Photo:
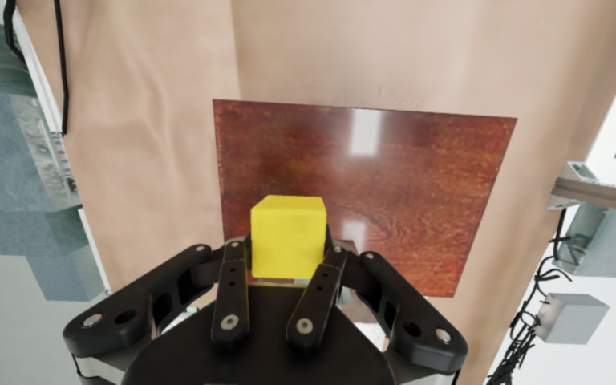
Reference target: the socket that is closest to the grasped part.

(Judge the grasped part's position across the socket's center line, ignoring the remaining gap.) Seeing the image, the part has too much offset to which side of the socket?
The left

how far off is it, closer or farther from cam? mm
closer, 19 mm

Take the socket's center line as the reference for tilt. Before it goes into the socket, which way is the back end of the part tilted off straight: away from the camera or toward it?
The back end is tilted 8° away from the camera.

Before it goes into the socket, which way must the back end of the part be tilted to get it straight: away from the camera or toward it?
The back end must be tilted 8° toward the camera.
